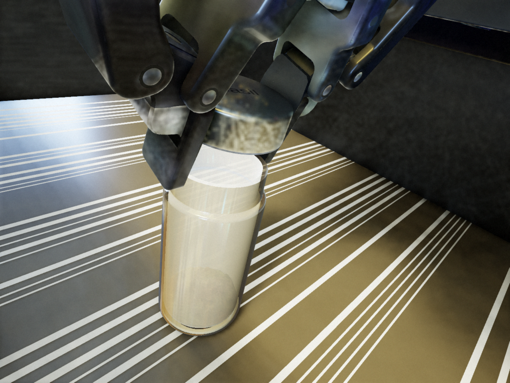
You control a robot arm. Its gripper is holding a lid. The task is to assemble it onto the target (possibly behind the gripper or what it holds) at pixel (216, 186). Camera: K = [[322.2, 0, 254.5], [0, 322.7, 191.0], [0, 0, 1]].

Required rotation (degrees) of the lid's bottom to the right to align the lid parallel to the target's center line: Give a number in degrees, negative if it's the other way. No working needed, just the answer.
5

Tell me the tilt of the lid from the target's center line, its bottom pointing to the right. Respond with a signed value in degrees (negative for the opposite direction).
-5

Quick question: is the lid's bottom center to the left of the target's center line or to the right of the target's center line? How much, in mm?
Right, 1.0 mm

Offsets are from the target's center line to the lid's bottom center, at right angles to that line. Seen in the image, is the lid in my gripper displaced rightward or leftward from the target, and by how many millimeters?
Rightward, 1.0 mm

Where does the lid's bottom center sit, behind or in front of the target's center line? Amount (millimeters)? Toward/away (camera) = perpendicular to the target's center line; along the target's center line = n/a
Behind, 2.2 mm

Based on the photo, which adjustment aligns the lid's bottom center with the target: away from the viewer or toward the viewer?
Toward

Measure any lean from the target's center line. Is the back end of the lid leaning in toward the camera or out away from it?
toward

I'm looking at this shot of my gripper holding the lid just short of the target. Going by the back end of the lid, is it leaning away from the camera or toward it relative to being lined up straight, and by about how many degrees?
Toward the camera, 3°
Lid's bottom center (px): (228, 124)
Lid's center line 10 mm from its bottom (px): (234, 100)
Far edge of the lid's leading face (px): (231, 104)
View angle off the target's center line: 58 deg
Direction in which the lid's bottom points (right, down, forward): [-0.27, 0.79, 0.55]
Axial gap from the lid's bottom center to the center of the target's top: 27.0 mm
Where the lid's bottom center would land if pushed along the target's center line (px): (219, 183)
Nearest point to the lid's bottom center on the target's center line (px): (225, 126)
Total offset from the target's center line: 2.4 mm
